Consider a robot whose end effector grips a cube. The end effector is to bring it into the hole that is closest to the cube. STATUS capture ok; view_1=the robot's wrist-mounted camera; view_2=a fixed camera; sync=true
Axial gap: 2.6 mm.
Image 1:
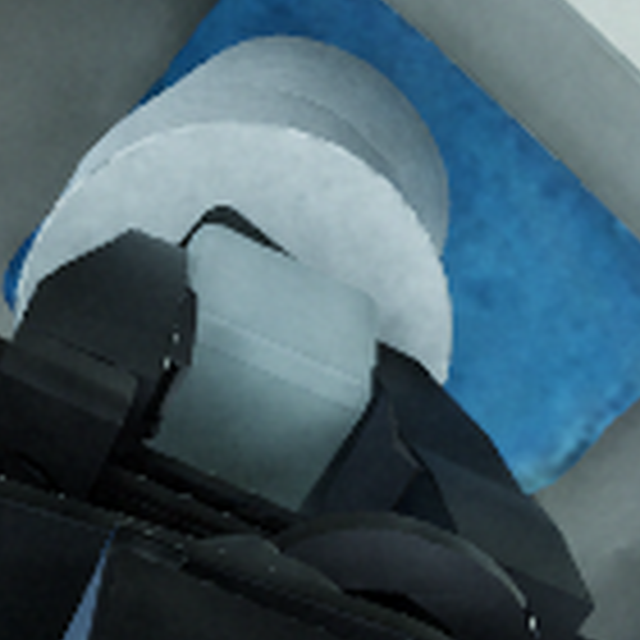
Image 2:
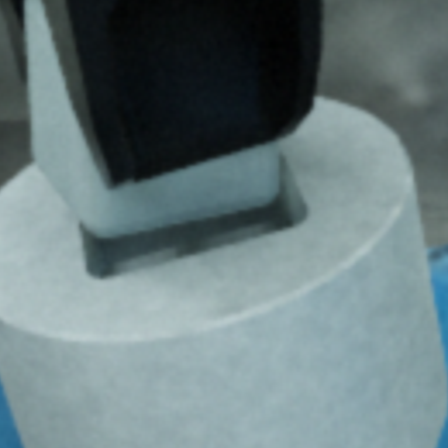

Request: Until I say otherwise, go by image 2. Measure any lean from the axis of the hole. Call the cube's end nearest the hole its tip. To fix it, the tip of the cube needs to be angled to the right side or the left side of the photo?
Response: It needs to be angled to the right side.
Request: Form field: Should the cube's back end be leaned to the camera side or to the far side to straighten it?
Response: The back end should be leaned 2° to the camera side.
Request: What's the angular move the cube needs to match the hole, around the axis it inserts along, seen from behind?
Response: 15 degrees clockwise
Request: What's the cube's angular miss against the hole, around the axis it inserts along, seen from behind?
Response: 15 degrees counterclockwise
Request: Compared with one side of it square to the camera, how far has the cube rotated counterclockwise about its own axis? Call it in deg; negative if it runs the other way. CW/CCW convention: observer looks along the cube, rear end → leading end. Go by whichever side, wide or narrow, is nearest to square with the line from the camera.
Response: 21
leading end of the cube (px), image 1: [253, 331]
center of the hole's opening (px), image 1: [232, 342]
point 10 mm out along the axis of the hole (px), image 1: [232, 370]
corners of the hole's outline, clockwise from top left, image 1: [219, 196], [382, 329], [246, 476], [84, 355]
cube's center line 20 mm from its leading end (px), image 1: [236, 419]
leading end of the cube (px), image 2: [153, 186]
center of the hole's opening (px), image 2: [186, 198]
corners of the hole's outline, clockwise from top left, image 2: [72, 177], [270, 124], [313, 221], [88, 283]
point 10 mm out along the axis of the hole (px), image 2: [168, 129]
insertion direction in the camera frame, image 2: [0.17, 0.88, 0.45]
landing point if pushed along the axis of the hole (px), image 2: [158, 204]
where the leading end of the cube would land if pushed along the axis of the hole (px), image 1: [253, 324]
